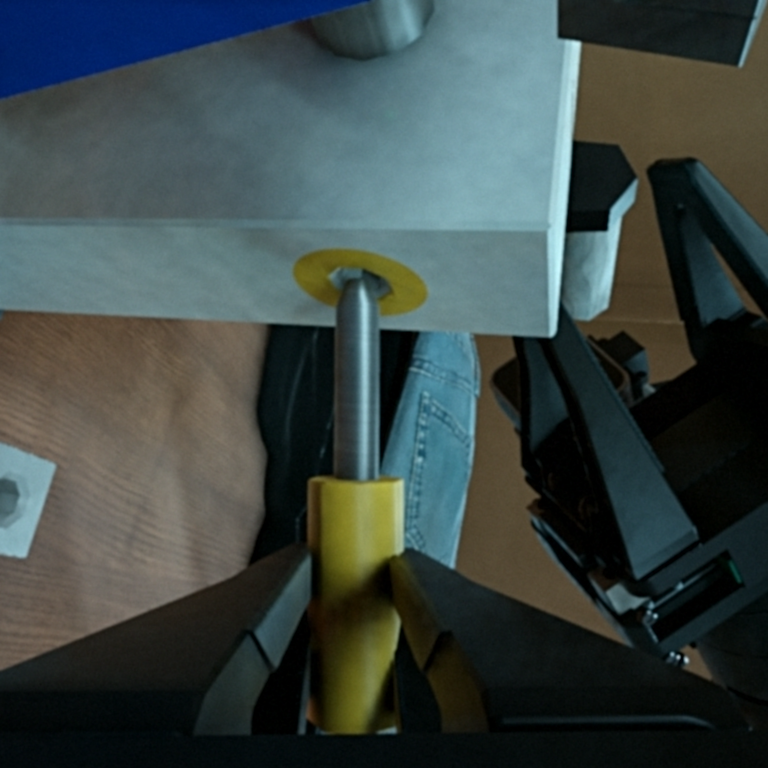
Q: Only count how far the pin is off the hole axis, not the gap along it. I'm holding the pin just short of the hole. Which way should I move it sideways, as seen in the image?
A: Right.
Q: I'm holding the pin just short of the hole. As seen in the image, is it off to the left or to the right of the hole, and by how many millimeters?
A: To the left, 1 mm
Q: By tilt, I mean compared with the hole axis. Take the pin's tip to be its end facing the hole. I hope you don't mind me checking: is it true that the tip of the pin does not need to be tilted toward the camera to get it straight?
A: Yes
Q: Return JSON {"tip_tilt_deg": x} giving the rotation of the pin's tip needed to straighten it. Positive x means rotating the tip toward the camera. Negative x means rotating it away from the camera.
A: {"tip_tilt_deg": -15}
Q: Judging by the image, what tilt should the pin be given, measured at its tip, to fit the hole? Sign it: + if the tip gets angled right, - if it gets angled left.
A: 10°
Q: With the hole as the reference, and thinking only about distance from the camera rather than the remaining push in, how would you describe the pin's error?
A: Closer to the camera than the target
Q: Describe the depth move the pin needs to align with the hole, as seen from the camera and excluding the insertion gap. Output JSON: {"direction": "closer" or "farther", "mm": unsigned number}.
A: {"direction": "farther", "mm": 5}
